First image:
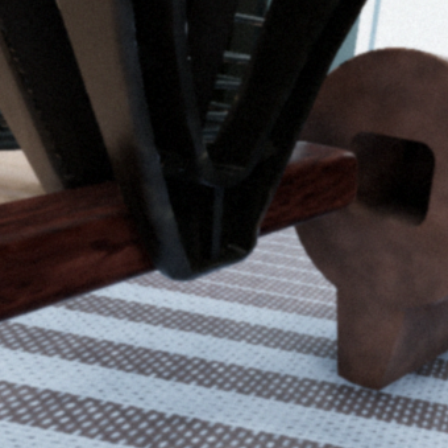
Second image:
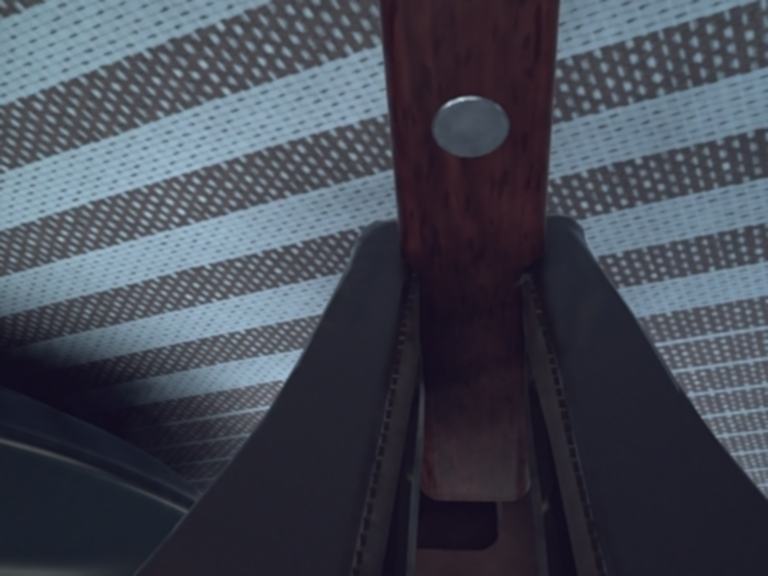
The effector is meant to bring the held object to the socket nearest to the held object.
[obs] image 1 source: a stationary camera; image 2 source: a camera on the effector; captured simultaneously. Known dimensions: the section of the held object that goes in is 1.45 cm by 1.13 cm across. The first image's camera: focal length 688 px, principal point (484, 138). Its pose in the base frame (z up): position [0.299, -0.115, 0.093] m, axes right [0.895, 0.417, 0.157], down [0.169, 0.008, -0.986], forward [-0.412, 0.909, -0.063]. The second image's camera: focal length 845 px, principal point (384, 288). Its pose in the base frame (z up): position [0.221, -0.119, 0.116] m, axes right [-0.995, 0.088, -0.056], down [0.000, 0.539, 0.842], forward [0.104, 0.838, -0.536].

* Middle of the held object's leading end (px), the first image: (330, 172)
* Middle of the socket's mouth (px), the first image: (387, 178)
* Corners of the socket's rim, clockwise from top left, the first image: (352, 128), (437, 145), (424, 231), (340, 209)
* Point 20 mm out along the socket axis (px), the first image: (323, 183)
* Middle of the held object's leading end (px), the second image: (474, 470)
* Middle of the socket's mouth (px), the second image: (432, 491)
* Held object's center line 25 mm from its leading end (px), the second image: (473, 362)
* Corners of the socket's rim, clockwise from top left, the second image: (368, 436), (500, 438), (502, 551), (360, 546)
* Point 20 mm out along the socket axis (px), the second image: (425, 438)
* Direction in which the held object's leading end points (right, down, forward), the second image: [0.09, 0.65, 0.76]
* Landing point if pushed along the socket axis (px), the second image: (474, 495)
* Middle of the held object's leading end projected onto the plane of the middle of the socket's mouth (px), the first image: (362, 170)
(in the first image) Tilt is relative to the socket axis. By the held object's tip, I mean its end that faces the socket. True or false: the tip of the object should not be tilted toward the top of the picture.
True
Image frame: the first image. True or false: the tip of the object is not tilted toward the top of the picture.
False
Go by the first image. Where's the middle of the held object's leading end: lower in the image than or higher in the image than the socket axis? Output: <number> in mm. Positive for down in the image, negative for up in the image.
-2
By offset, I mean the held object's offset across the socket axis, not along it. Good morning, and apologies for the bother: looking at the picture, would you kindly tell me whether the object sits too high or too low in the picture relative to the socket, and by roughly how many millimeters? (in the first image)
Too high, by 2 mm
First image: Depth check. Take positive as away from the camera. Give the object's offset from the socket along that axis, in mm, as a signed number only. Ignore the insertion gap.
+6
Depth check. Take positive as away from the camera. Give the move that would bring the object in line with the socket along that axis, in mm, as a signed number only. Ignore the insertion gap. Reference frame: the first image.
-6
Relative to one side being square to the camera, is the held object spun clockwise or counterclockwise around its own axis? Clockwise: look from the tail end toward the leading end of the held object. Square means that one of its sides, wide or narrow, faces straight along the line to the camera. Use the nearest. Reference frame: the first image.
Clockwise
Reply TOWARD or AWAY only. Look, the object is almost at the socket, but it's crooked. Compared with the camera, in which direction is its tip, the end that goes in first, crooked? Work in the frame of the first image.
TOWARD
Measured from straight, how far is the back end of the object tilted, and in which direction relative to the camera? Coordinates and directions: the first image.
2°, away from the camera
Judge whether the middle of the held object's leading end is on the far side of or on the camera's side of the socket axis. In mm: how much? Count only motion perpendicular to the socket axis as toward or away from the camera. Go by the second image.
1 mm to the camera's side
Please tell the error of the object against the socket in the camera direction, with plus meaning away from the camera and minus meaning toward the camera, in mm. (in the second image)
-1 mm
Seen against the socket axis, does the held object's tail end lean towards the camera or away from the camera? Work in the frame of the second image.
Away
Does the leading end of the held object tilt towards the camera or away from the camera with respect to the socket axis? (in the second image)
Towards
